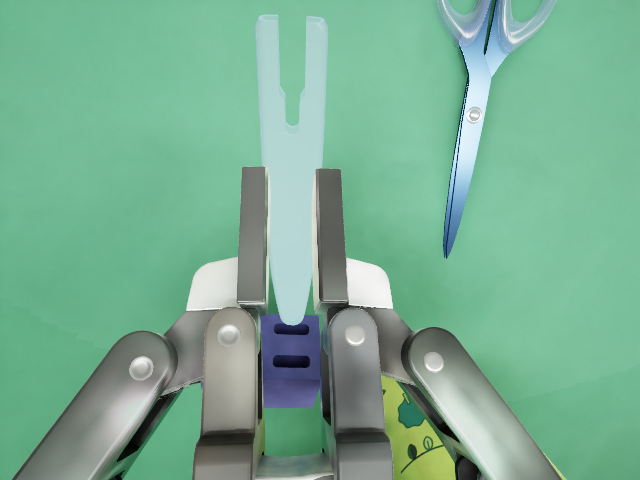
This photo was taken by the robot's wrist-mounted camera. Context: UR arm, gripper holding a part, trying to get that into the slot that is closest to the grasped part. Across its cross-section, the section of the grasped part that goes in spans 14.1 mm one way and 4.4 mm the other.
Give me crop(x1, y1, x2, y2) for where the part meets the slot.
crop(220, 230, 360, 370)
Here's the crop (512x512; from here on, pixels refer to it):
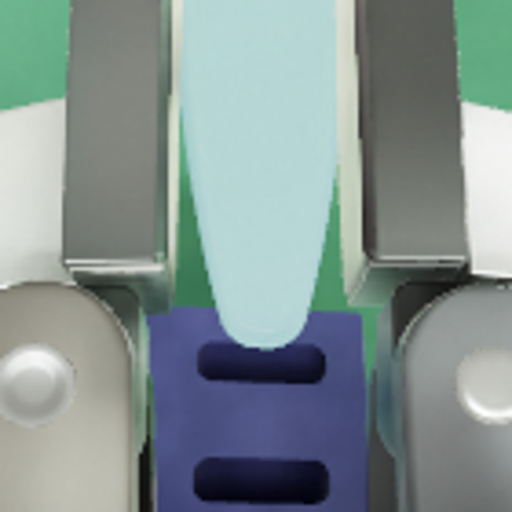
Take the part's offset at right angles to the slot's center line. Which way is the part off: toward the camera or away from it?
Away from the camera, 2 mm.
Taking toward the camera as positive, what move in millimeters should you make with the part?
2 mm
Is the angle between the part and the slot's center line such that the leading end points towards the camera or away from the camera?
Towards
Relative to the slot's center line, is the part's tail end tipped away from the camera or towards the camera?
Away
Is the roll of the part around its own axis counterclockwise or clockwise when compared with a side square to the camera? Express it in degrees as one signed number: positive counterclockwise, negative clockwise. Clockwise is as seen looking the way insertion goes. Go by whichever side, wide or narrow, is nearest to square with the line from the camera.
-2
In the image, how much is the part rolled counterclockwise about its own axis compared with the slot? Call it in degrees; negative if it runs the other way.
-3
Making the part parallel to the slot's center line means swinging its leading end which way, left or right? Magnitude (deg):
Left, 6°
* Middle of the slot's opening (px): (261, 362)
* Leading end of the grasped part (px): (263, 341)
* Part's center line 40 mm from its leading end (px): (263, 93)
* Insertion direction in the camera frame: [-0.15, 0.68, 0.72]
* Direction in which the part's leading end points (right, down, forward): [-0.05, 0.74, 0.67]
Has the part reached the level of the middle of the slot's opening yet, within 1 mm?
Yes
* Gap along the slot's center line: 1 mm
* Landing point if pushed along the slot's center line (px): (262, 344)
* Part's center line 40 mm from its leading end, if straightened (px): (303, 120)
